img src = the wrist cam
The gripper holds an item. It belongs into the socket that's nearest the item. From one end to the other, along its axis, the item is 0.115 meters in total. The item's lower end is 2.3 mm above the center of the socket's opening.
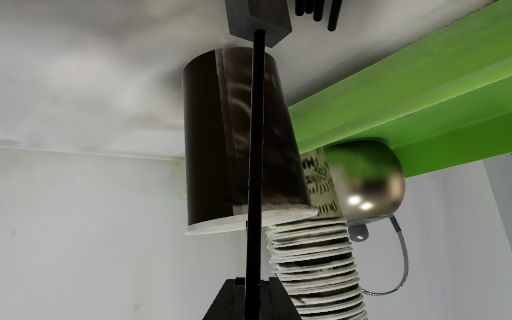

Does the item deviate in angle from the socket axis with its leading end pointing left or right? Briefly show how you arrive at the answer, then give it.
Leading end at (259, 34)
50 mm back along its center line: (255, 165)
If it were straight, that would be at (282, 166)
The difference has a component of 25.1 px left
At about 3.1 px/mm, that's 25.1 / 3.1 = 8.1 mm
Its back end leans asin(8.1 / 50) = 9° that way, so its leading end points right
Final answer: right
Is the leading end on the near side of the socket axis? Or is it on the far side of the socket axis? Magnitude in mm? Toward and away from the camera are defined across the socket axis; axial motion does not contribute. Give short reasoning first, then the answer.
Leading end at (259, 34), socket at (259, 33)
Gap along the axis ≈ 2.3 mm
Pushed straight in, it lands at (258, 28)
Its miss has a component of 4.8 px to the near side
Scale that way ≈ 1.65 px/mm
Offset = 4.8 / 1.65 = 2.9 mm
Final answer: 2.9 mm to the near side
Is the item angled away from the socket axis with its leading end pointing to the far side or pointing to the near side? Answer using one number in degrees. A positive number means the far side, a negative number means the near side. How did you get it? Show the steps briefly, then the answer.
If it were straight, the item would be seen about 56° from end-on
It's seen about 52° from end-on
Its back end leans 56 - 52 = 4° to the near side, so its leading end points to the far side
Final answer: 4
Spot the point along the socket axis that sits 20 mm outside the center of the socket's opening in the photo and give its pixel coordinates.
(268, 81)
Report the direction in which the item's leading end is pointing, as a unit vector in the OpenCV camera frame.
[0.02, -0.95, 0.31]
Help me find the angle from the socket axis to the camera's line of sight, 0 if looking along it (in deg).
56
